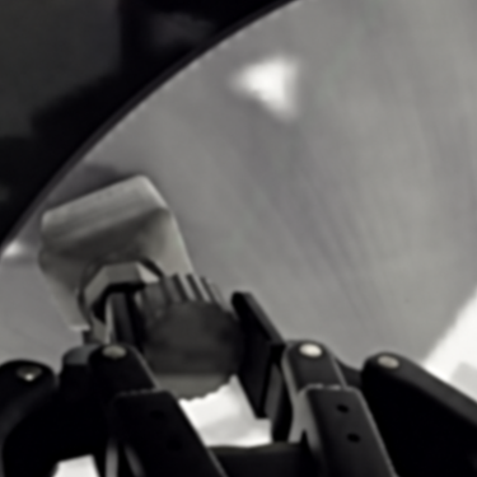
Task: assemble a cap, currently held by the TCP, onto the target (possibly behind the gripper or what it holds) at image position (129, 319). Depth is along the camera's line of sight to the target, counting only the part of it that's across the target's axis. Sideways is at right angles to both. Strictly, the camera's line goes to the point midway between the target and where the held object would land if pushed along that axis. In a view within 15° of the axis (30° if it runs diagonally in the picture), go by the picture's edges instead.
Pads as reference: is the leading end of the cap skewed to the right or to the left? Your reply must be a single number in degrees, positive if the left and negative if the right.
1

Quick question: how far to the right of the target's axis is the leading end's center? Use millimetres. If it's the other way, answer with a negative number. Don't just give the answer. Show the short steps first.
Leading end at (178, 323), target at (129, 319)
Gap along the axis ≈ 8.9 mm
Pushed straight on, it lands at (173, 311)
Its miss has a component of 44.1 px to the right
Scale that way ≈ 3.18 px/mm
Offset = 44.1 / 3.18 = 13.9 mm
Answer: 13.9
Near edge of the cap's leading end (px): (163, 275)
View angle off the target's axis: 26 degrees
